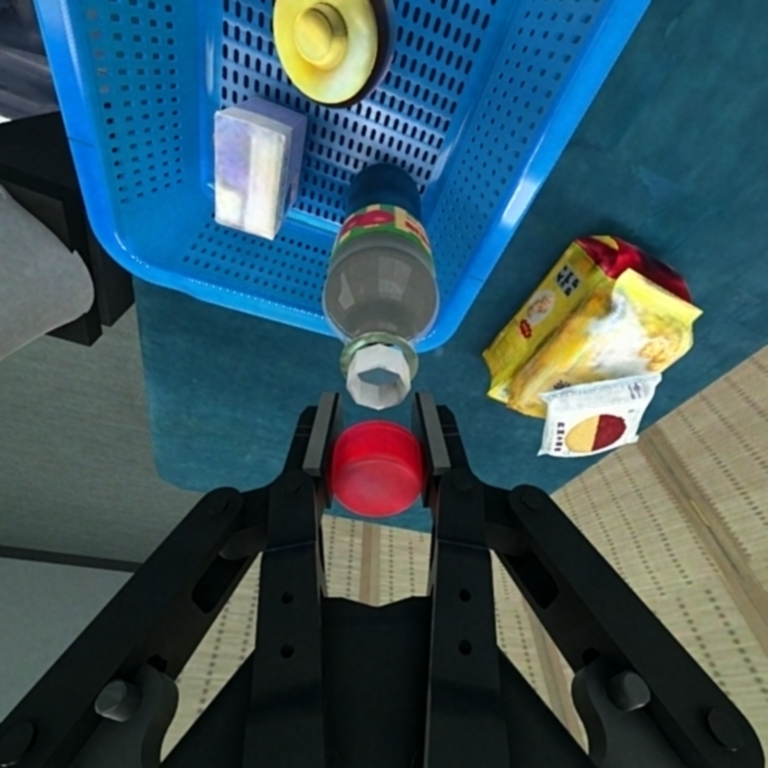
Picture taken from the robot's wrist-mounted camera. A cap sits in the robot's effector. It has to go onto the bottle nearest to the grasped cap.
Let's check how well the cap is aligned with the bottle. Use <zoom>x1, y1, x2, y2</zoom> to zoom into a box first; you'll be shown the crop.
<zoom>280, 320, 530, 570</zoom>
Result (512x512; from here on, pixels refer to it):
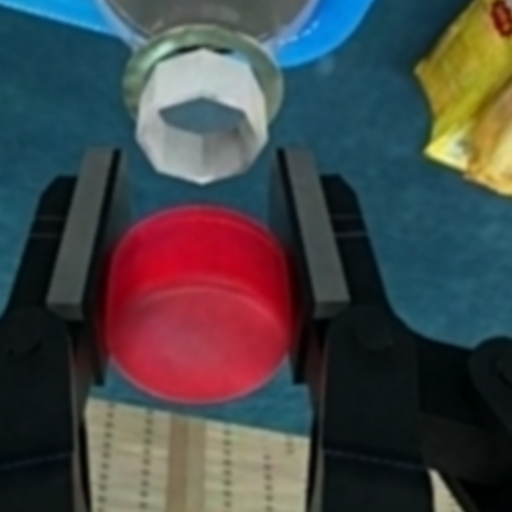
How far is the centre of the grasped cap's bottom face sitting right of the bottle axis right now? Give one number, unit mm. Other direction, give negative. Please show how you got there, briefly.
Leading end at [199, 276], bottle at [201, 139]
Gap along the axis ≈ 26.6 mm
Pushed straight on, it lands at [201, 164]
Its miss has a component of 0.7 px right
Scale that way ≈ 5.07 px/mm
Offset = 0.7 / 5.07 = 0.1 mm
Answer: +0.1
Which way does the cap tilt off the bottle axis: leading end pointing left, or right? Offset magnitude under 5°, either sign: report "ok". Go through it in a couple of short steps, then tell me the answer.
Leading end at [199, 276]
10 mm back along its center line: [198, 318]
If it were straight, that would be at [197, 327]
The difference has a component of 0.9 px right
At about 6.13 px/mm, that's 0.9 / 6.13 = 0.1 mm
Its back end leans asin(0.1 / 10) = 1° that way, so its leading end points left
Answer: ok
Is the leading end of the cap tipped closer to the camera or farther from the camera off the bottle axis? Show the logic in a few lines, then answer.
If it were straight, the cap would be seen about 55° from end-on
It's seen about 43° from end-on
Its back end leans 55 - 43 = 12° closer to the camera, so its leading end points farther from the camera
Answer: Farther
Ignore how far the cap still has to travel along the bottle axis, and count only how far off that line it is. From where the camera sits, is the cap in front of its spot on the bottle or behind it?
behind
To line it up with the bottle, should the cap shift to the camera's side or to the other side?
the camera's side
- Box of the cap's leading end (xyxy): [111, 205, 287, 338]
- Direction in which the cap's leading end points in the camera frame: [-0.01, -0.52, 0.85]
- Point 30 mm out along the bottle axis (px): [198, 268]
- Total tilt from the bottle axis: 13°
